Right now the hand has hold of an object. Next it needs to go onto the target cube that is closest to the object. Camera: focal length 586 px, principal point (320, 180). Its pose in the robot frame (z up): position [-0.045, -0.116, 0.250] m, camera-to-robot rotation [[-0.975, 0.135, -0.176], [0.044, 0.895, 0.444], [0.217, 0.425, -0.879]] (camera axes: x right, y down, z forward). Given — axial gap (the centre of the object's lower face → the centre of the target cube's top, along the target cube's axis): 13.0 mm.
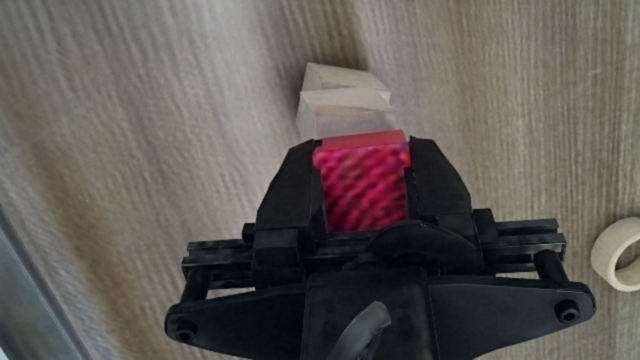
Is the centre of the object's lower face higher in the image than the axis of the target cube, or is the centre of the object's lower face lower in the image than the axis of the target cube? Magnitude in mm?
Lower, 3 mm
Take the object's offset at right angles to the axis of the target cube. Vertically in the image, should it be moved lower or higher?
Higher
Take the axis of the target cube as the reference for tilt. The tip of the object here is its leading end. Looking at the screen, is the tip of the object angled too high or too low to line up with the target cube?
Too low
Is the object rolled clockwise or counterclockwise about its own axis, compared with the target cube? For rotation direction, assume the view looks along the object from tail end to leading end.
Counterclockwise
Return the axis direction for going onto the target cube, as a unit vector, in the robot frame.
[0.00, 0.00, -1.00]
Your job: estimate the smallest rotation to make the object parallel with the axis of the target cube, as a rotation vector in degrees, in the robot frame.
[-14, -17, 0]
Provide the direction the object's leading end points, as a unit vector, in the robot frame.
[-0.29, 0.23, -0.93]
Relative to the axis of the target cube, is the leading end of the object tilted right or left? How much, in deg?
Right, 17.2°
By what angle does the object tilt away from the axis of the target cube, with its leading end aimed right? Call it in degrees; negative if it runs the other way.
17.2
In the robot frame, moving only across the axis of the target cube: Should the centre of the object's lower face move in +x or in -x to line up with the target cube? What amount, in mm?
0 mm
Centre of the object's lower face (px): (366, 174)
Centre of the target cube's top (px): (356, 151)
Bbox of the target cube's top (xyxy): [315, 109, 397, 192]
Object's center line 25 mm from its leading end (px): (365, 192)
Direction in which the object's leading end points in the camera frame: [0.09, -0.23, 0.97]
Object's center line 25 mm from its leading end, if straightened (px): (389, 208)
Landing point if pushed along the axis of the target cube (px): (356, 159)
